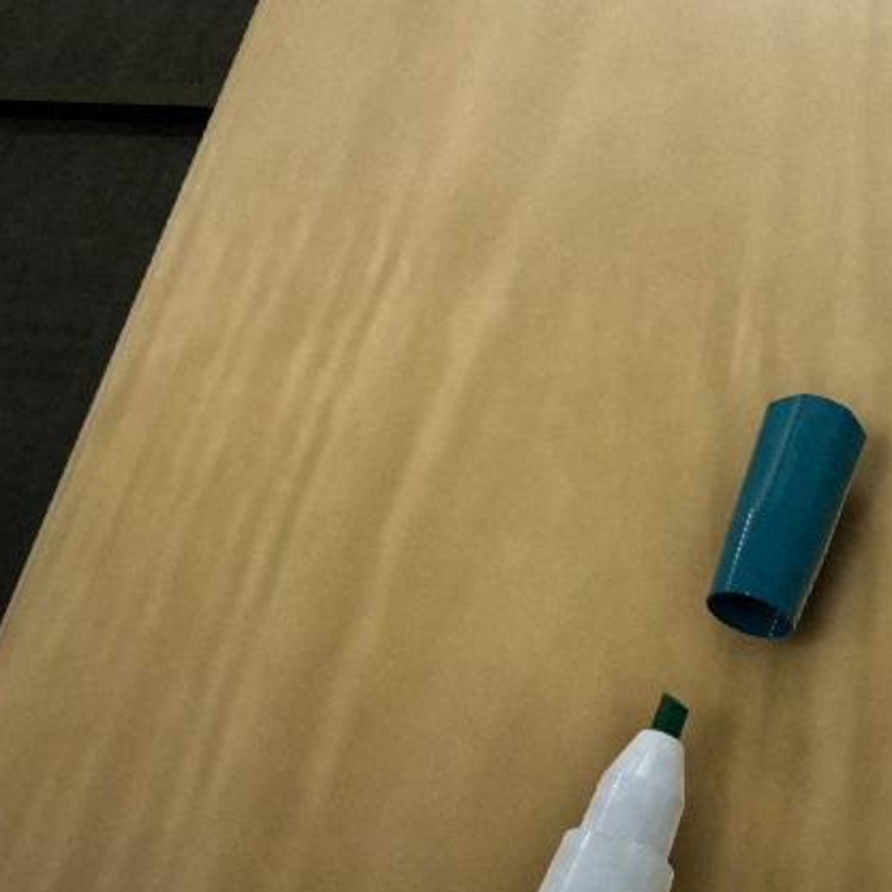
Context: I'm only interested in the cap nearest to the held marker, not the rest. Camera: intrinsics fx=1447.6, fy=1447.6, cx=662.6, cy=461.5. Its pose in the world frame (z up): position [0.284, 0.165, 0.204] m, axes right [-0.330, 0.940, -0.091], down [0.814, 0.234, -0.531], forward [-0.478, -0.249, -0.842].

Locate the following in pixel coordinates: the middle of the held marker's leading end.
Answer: [676, 694]

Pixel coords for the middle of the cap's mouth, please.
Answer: [749, 615]

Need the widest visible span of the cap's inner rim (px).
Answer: 87 px

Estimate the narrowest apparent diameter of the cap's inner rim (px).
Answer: 36 px

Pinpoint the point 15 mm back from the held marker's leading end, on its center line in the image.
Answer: [640, 789]

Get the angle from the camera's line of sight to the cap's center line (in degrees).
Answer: 65°

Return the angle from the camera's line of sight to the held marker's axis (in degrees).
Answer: 68°

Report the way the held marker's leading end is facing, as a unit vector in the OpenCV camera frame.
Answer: [0.33, -0.80, 0.50]

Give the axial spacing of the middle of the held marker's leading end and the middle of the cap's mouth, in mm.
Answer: 15.8 mm

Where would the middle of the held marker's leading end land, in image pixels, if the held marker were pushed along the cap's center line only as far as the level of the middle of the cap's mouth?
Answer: [711, 599]

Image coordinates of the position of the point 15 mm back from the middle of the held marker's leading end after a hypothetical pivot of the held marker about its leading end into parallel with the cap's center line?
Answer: [641, 790]

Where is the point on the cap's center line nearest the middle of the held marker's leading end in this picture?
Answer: [716, 710]

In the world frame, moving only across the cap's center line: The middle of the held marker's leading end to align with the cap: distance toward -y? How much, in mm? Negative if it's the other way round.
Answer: -5.9

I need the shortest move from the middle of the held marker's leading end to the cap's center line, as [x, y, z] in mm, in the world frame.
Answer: [0.0, 5.9, -1.8]

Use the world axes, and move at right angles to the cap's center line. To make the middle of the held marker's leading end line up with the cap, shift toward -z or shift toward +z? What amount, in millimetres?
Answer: -z, 1.8 mm

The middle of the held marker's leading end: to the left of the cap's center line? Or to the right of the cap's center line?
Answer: Left

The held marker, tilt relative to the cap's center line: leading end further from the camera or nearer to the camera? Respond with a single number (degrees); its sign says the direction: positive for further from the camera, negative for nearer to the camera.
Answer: 1

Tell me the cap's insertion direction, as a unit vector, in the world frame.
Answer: [-1.00, 0.00, -0.01]
